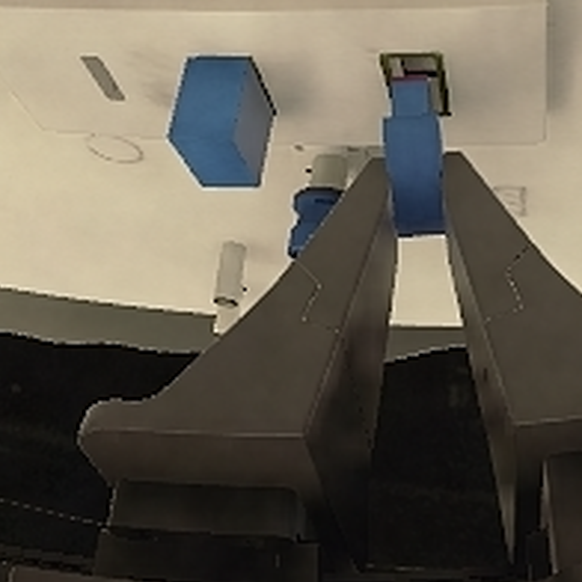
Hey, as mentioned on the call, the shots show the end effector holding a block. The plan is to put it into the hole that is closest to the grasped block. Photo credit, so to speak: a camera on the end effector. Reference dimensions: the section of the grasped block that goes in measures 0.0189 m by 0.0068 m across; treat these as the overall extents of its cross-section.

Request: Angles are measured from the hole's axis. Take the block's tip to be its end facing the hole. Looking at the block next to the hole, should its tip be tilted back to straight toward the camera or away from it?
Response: Its tip should be tilted back away from the camera.
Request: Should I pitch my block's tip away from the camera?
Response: Yes.
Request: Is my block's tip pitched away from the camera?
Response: No.
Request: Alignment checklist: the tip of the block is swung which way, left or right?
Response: left
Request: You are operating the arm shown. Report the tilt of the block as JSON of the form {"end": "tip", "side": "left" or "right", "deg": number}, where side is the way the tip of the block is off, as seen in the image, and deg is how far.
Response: {"end": "tip", "side": "left", "deg": 6}
